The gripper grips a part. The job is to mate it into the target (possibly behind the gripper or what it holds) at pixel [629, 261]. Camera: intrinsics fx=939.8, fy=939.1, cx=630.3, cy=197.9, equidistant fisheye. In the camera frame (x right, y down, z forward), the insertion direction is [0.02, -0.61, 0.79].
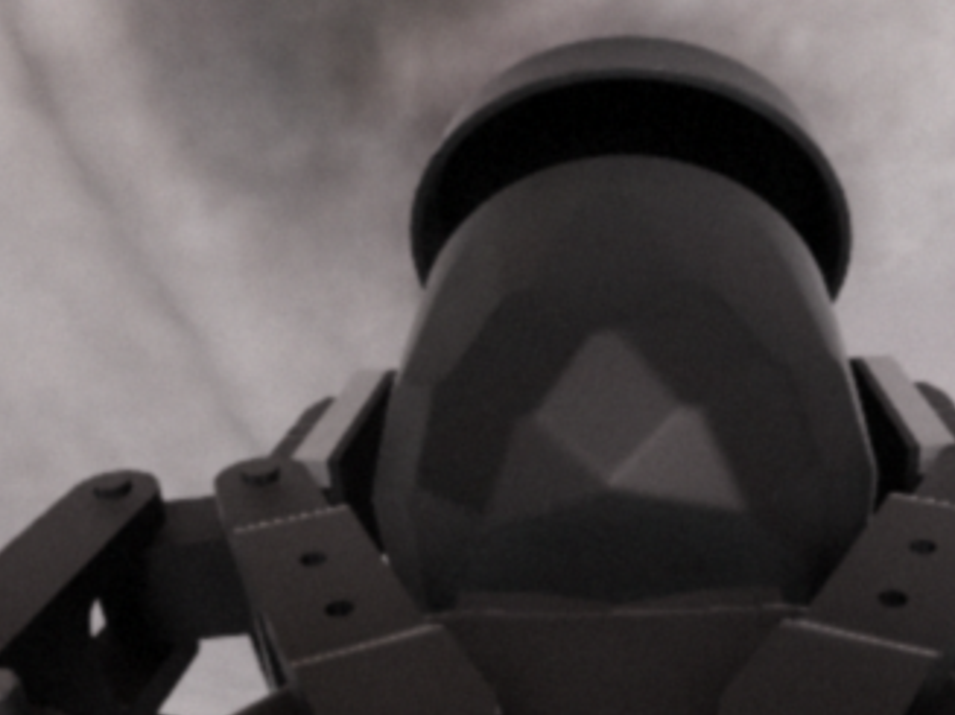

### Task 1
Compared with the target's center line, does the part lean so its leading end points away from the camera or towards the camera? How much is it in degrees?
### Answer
Away, 15 deg
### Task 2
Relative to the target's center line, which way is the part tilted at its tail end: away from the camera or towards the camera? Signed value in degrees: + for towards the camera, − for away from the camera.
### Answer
15
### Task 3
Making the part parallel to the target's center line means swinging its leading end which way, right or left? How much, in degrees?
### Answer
Right, 1 deg
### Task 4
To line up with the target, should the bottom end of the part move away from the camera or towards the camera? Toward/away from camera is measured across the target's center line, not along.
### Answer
Towards
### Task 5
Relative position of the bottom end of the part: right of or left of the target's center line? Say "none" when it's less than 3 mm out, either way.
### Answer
none
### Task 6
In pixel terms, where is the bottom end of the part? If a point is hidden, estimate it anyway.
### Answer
(625, 351)
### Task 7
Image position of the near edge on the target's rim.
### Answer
(636, 78)
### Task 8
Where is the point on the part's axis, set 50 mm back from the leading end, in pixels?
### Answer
(625, 542)
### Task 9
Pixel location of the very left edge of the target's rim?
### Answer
(421, 253)
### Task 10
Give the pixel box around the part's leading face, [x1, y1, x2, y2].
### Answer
[419, 155, 831, 508]
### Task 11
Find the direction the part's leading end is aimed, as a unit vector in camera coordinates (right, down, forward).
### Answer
[0.00, -0.38, 0.92]
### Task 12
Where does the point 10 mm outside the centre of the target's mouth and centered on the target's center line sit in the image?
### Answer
(628, 299)
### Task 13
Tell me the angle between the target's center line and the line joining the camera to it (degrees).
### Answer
42 deg
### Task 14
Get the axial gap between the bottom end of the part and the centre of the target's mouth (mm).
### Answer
14.4 mm
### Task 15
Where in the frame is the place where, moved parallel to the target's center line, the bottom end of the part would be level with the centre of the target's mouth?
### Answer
(627, 297)
